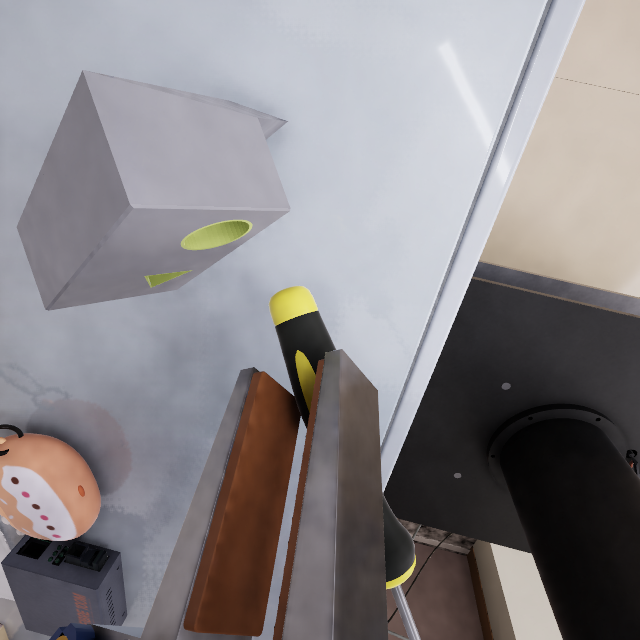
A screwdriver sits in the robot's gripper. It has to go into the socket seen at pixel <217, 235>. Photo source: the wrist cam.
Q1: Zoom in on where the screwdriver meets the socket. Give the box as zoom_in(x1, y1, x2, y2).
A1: zoom_in(140, 150, 390, 400)
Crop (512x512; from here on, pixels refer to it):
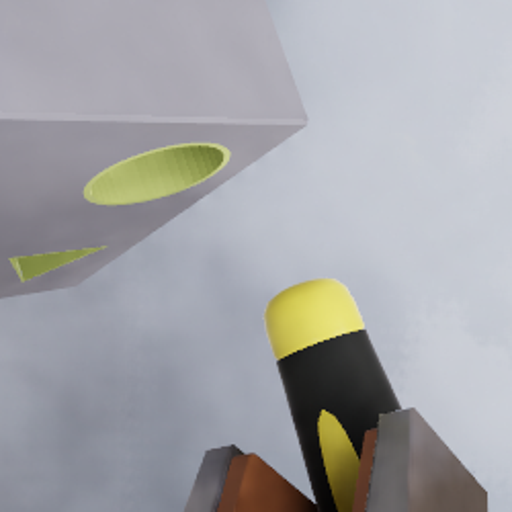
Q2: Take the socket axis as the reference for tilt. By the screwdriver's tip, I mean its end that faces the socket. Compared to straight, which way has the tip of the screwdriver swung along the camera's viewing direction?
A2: Away from the camera
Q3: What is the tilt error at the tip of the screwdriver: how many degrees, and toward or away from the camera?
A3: 3° away from the camera
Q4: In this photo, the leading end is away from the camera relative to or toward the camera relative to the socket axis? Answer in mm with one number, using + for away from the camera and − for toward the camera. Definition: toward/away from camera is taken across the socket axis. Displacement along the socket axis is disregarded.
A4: 10
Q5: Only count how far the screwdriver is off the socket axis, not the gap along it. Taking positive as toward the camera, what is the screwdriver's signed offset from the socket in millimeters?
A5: -10 mm
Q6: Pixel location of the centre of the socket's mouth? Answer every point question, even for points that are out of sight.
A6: (158, 175)
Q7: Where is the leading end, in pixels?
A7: (298, 285)
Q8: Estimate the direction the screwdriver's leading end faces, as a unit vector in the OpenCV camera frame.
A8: [-0.35, -0.93, 0.07]
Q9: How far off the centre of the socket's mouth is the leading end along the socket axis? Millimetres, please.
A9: 18 mm
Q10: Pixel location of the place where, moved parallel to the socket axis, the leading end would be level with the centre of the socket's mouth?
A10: (256, 167)
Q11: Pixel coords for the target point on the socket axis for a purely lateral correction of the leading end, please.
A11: (206, 307)
